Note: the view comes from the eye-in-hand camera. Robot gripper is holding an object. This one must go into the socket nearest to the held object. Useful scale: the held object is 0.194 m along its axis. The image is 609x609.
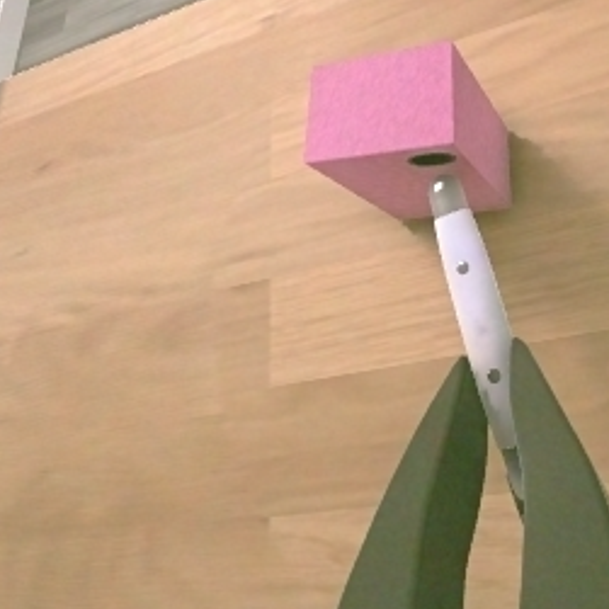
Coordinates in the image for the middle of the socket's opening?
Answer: (431, 159)
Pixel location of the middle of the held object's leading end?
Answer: (440, 175)
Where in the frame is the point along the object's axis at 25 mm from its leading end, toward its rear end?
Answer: (460, 243)
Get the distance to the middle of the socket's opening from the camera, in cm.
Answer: 20.6 cm
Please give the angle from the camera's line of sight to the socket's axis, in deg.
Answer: 70°
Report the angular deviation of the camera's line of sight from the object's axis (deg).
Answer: 70°
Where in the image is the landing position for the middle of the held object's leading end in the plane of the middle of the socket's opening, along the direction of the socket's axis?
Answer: (440, 161)
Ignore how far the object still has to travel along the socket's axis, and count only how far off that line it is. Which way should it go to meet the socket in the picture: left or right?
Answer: Left
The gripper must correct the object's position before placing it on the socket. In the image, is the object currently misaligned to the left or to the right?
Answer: To the right
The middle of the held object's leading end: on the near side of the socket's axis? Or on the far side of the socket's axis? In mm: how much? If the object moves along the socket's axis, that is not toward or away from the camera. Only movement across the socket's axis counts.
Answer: Unclear from this view: somewhere between 5.0 mm to the near side and 6.0 mm to the far side. A closer look or another angle would help.
